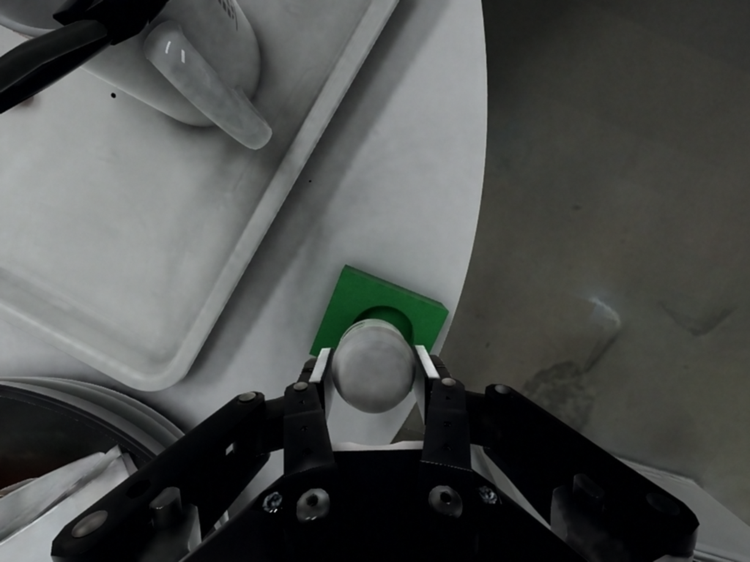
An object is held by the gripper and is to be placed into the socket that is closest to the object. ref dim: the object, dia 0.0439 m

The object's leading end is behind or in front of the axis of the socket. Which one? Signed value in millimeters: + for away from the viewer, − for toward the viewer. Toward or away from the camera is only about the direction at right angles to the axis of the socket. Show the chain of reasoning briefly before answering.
Leading end at (372, 353), socket at (381, 336)
Gap along the axis ≈ 24.1 mm
Pushed straight in, it lands at (372, 339)
Its miss has a component of 1.8 px away from the viewer
Scale that way ≈ 1.33 px/mm
Offset = 1.8 / 1.33 = 1.4 mm
=> 1.4

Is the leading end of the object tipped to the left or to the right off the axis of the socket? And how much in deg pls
1° left

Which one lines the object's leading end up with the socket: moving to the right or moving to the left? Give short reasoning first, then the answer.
Leading end at (372, 353), socket at (381, 336)
Gap along the axis ≈ 24.1 mm
Pushed straight in, it lands at (372, 339)
Its miss has a component of 9.6 px to the left
Scale that way ≈ 1.41 px/mm
Offset = 9.6 / 1.41 = 6.8 mm
=> Right

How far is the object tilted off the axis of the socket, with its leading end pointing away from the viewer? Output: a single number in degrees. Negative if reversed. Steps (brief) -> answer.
Leading end at (372, 353)
50 mm back along its center line: (373, 368)
If it were straight, that would be at (373, 400)
The difference has a component of 28.9 px toward the viewer
At about 1.97 px/mm, that's 28.9 / 1.97 = 14.7 mm
Its back end leans asin(14.7 / 50) = 17° that way, so its leading end points away from the viewer
=> 17
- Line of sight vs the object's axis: 8°
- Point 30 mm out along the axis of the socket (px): (383, 355)
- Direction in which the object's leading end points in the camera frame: [-0.02, 0.11, 0.99]
